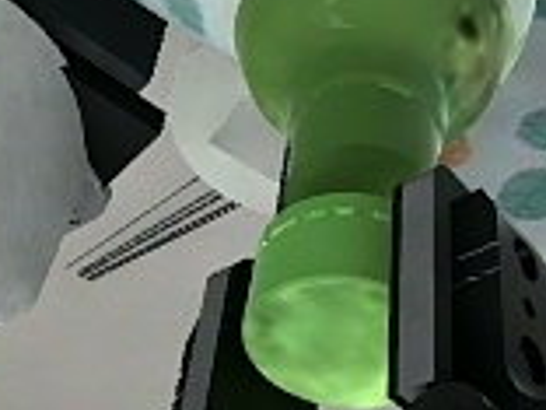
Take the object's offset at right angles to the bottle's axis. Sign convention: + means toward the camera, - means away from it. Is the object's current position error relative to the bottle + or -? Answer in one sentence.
The error is +.
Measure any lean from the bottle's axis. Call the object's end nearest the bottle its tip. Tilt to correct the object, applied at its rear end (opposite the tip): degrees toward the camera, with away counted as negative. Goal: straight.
-3°
